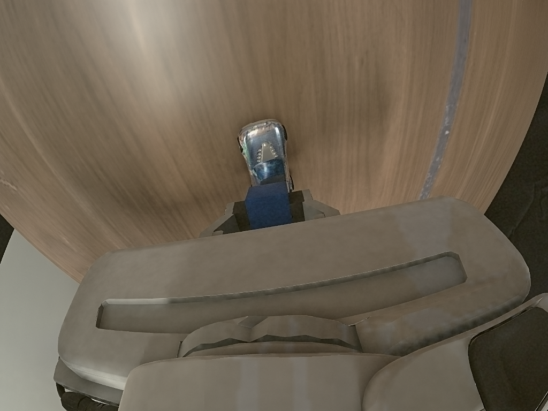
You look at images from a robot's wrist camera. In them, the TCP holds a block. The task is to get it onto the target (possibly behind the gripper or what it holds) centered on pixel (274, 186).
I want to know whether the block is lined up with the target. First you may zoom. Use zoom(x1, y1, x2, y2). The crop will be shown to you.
zoom(200, 140, 310, 250)
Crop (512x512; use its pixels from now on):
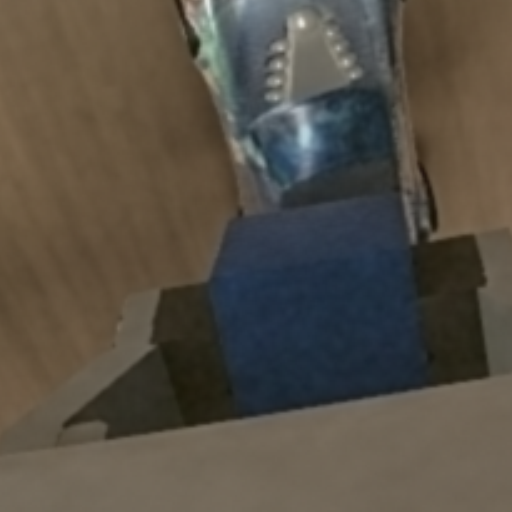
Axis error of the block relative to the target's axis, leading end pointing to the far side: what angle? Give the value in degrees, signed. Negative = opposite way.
27
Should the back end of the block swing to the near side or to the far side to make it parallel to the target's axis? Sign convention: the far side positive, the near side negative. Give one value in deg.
27
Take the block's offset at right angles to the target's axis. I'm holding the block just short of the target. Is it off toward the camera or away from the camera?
It's off toward the camera.
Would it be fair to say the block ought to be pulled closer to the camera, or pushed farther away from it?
pushed
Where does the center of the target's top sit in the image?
(346, 216)
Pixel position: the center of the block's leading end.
(328, 285)
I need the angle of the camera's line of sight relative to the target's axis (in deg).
44
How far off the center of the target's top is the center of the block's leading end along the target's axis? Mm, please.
17.9 mm
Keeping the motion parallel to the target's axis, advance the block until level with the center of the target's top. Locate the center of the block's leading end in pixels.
(299, 207)
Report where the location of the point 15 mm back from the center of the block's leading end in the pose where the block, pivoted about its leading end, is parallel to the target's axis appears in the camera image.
(356, 360)
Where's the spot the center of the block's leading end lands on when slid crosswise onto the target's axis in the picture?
(378, 294)
